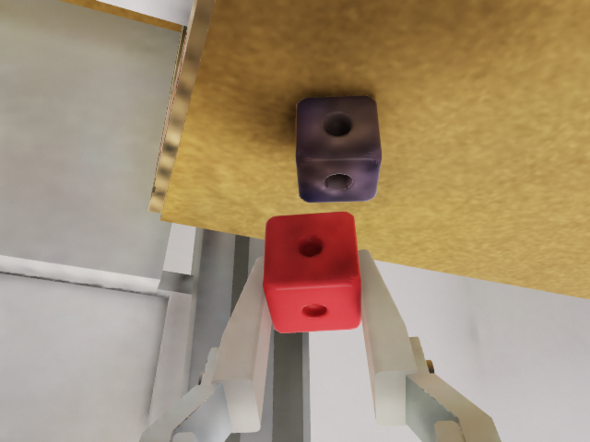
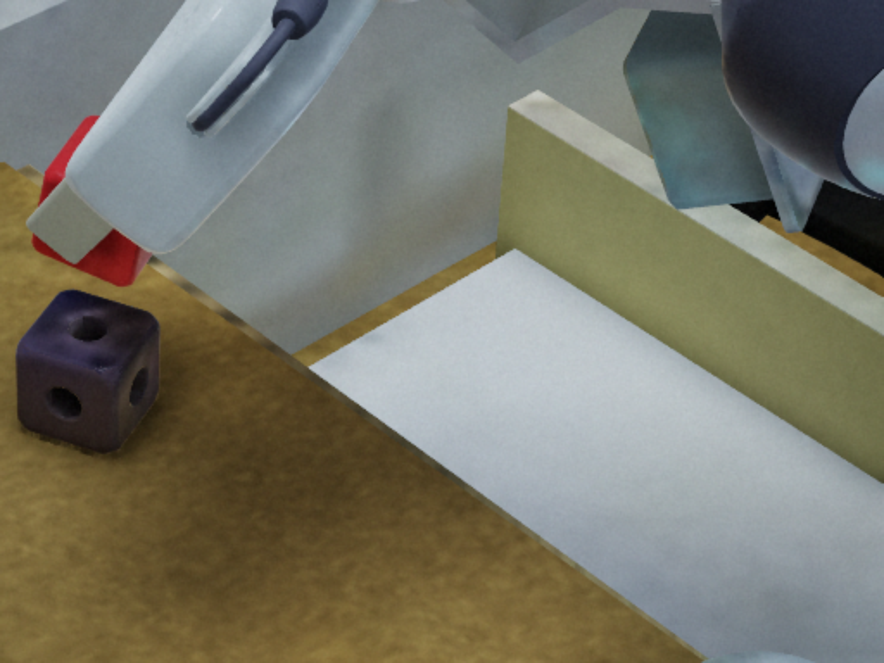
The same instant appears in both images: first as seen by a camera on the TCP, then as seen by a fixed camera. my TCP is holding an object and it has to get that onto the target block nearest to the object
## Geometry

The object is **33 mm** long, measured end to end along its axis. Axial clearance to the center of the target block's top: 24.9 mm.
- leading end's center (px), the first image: [312, 238]
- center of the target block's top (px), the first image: [338, 183]
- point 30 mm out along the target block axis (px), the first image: [341, 247]
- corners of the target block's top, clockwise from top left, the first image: [297, 160], [381, 157], [375, 203], [301, 205]
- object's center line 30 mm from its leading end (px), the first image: [314, 303]
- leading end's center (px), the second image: [99, 241]
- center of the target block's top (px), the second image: [88, 327]
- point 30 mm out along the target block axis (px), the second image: [87, 250]
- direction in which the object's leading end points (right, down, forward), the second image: [-0.22, 0.70, 0.68]
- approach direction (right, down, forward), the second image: [-0.06, 0.77, 0.63]
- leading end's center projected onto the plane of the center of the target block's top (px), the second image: [99, 305]
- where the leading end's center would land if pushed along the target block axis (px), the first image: [311, 186]
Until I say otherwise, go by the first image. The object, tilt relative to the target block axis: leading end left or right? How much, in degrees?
left, 1°
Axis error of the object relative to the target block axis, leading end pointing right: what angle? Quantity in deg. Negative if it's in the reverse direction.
-1
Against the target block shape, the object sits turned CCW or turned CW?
CCW
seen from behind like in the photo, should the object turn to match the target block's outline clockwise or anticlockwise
clockwise
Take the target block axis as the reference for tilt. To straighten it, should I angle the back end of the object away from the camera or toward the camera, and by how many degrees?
Away from the camera, 10 degrees
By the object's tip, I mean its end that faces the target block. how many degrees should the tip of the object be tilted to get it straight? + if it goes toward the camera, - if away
+10°
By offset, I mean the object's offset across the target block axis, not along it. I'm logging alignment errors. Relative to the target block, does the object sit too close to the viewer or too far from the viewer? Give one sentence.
It sits too far from the viewer.
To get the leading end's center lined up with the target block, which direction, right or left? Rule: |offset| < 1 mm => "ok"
right
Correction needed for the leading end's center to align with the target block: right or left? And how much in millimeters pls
right, 11.4 mm
